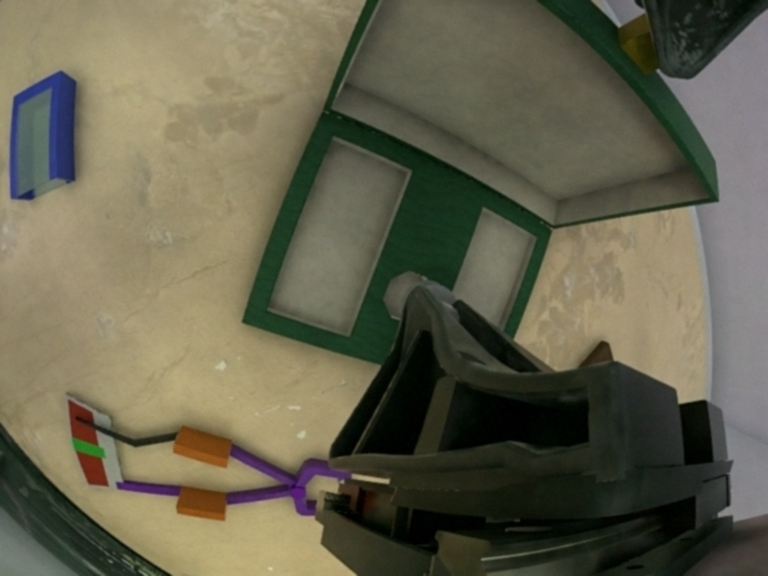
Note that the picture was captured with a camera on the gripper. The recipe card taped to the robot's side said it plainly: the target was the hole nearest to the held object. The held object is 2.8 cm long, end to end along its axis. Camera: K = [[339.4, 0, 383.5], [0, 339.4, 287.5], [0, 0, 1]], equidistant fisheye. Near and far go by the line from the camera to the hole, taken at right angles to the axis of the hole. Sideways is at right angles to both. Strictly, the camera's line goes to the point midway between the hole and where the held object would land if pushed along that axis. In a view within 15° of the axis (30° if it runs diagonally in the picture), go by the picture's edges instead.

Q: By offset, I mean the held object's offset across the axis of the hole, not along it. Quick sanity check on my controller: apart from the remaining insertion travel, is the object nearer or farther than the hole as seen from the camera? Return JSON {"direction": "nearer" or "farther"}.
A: {"direction": "nearer"}
